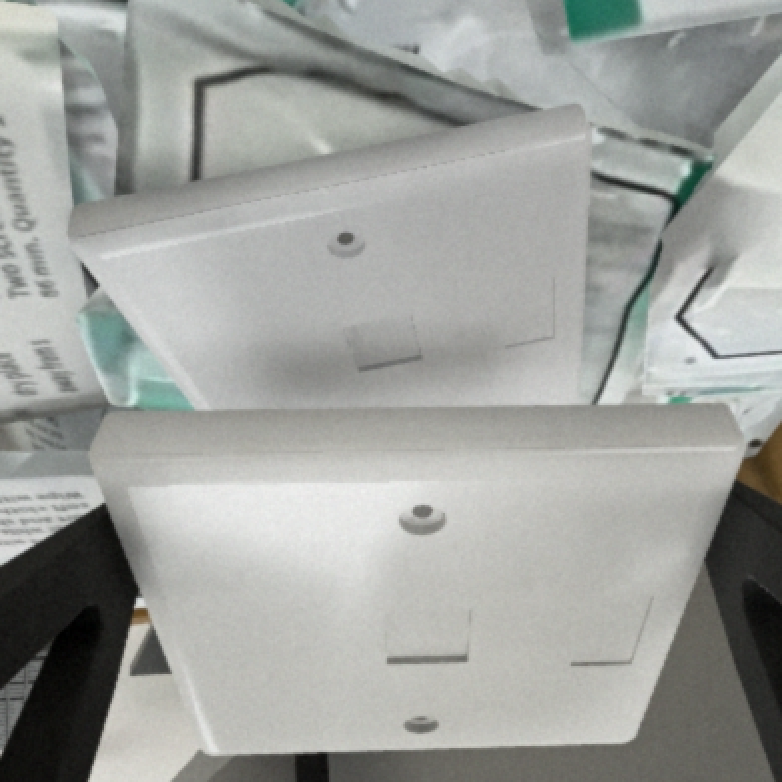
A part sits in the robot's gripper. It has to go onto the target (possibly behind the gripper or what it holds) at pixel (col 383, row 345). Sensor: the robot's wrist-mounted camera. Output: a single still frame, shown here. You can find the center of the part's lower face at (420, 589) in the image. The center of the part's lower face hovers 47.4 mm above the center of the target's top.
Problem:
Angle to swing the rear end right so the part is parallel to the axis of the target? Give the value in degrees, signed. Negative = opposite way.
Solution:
7
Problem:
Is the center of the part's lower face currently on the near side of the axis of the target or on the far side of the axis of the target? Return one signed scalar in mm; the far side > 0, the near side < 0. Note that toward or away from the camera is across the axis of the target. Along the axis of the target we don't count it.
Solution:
8.2
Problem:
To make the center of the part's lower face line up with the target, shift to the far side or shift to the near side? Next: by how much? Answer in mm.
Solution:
Near side, 8.2 mm
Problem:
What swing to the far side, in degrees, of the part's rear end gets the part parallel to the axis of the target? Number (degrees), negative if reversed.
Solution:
15
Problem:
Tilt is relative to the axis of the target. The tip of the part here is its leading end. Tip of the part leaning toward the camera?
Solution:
No
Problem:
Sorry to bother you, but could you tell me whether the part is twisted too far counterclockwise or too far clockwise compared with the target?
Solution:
Clockwise
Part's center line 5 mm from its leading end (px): (421, 615)
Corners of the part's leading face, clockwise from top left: (100, 411), (733, 402), (628, 703), (208, 715)
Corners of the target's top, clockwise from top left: (76, 250), (593, 140), (580, 406), (249, 477)
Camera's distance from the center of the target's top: 15.4 cm
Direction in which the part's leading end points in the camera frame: [-0.03, -0.59, 0.80]
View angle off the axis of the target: 54 degrees
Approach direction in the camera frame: [-0.16, -0.76, 0.62]
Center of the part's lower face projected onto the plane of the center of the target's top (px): (386, 367)
